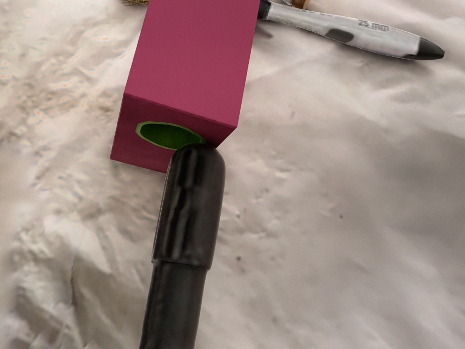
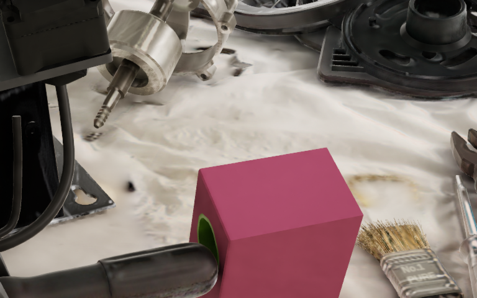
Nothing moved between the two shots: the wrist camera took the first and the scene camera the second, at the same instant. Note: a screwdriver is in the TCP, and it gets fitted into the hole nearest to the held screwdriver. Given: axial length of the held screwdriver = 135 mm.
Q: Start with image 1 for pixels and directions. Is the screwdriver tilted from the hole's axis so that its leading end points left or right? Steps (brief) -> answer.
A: Leading end at x=200, y=147
50 mm back along its center line: x=178, y=292
If it were straight, that would be at x=171, y=291
The difference has a component of 6.9 px right
At about 3.16 px/mm, that's 6.9 / 3.16 = 2.2 mm
Its back end leans asin(2.2 / 50) = 3° that way, so its leading end points left
Final answer: Left
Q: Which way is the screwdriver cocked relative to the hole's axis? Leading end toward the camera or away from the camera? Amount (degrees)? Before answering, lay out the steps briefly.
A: If it were straight, the screwdriver would be seen about 70° from end-on
It's seen about 68° from end-on
Its back end leans 70 - 68 = 2° toward the camera, so its leading end points away from the camera
Final answer: Away, 2°
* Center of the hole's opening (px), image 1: x=171, y=137
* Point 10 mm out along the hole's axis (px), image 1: x=164, y=163
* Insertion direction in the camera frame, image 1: [0.17, -0.94, 0.30]
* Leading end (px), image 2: x=214, y=265
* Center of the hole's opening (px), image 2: x=207, y=247
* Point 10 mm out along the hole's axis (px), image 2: x=182, y=251
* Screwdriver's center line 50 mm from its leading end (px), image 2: x=82, y=292
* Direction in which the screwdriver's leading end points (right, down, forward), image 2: [0.92, -0.15, 0.36]
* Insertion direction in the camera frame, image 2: [0.94, -0.15, 0.31]
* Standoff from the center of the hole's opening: 1.4 mm
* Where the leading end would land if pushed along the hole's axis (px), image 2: x=217, y=264
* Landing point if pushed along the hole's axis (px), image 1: x=201, y=143
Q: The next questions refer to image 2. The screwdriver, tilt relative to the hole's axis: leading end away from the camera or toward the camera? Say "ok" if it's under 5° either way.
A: ok
